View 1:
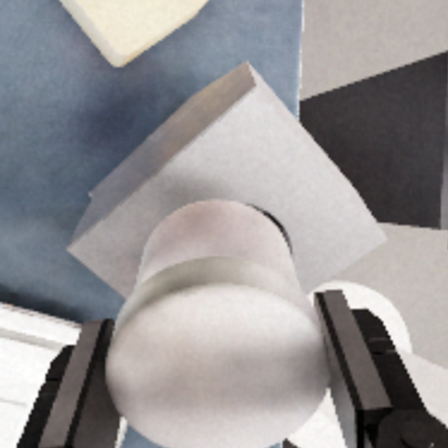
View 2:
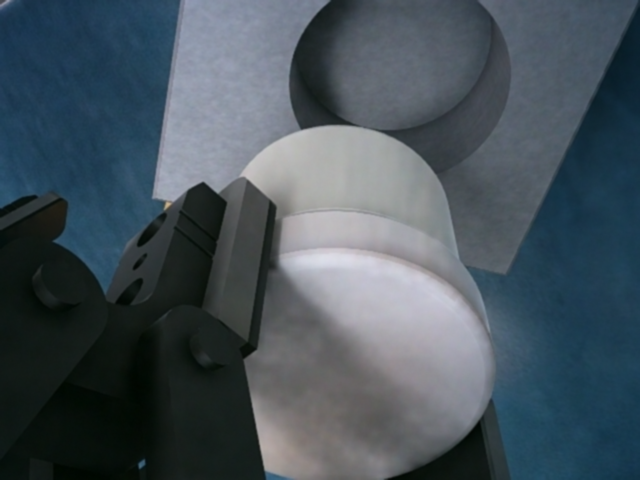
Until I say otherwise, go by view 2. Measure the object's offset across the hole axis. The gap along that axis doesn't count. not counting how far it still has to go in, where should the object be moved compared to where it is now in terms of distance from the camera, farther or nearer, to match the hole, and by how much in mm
nearer, 14.7 mm

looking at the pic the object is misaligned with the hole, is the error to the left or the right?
to the left
